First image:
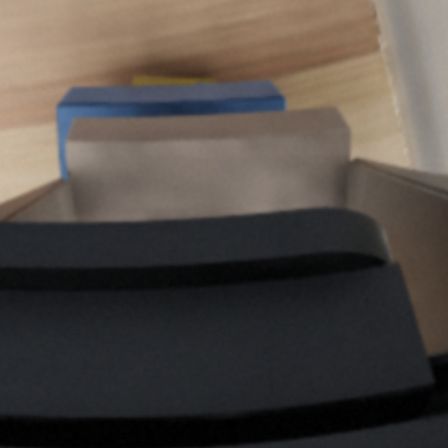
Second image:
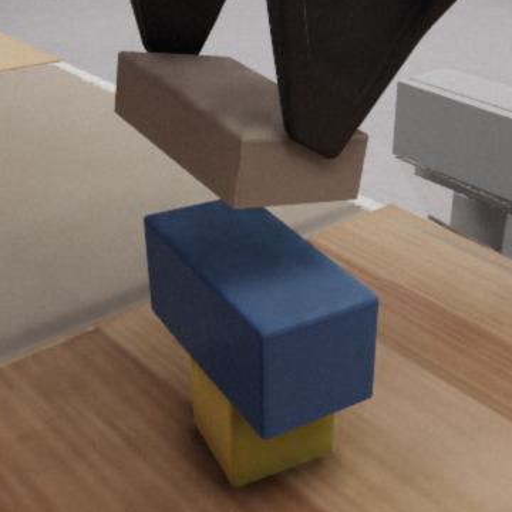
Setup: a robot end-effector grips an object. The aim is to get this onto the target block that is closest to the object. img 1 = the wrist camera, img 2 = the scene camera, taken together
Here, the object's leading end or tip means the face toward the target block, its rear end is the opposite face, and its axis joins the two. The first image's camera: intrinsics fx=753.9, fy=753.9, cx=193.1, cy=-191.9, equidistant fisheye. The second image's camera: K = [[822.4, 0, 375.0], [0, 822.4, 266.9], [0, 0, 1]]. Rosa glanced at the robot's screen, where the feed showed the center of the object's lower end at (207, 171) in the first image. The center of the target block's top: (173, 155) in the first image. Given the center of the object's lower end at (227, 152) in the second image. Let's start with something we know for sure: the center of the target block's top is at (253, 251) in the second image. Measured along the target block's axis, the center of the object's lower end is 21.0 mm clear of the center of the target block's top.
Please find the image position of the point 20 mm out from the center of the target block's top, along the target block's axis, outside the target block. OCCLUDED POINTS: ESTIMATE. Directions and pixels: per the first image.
(174, 177)

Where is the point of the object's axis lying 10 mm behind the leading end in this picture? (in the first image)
(210, 190)

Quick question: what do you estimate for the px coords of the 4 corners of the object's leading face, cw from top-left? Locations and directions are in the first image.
(71, 117), (338, 105), (336, 213), (80, 226)

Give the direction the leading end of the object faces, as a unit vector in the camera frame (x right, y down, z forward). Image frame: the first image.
[-0.04, 0.04, 1.00]

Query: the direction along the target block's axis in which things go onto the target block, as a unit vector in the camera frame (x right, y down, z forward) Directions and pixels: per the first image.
[-0.04, 0.19, 0.98]

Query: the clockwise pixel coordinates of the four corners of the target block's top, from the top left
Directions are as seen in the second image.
(140, 214), (247, 191), (382, 294), (261, 334)

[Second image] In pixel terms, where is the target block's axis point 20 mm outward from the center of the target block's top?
(251, 167)

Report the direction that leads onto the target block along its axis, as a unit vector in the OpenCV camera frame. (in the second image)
[-0.06, 0.87, 0.49]

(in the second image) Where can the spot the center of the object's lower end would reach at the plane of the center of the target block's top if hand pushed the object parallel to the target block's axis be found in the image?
(230, 239)

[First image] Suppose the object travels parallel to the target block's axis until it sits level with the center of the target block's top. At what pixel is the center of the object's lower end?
(203, 148)

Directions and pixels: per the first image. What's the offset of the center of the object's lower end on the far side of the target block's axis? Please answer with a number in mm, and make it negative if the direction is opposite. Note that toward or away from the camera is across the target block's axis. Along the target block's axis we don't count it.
-0.9

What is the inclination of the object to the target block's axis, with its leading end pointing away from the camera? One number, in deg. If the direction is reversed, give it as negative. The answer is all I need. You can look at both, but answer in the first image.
-9

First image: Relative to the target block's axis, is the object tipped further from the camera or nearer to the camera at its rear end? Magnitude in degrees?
further, 9°

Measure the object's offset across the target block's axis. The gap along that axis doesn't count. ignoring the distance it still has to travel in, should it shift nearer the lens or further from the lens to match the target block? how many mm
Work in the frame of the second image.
nearer the lens, 6.1 mm

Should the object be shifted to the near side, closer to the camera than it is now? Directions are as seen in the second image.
Yes
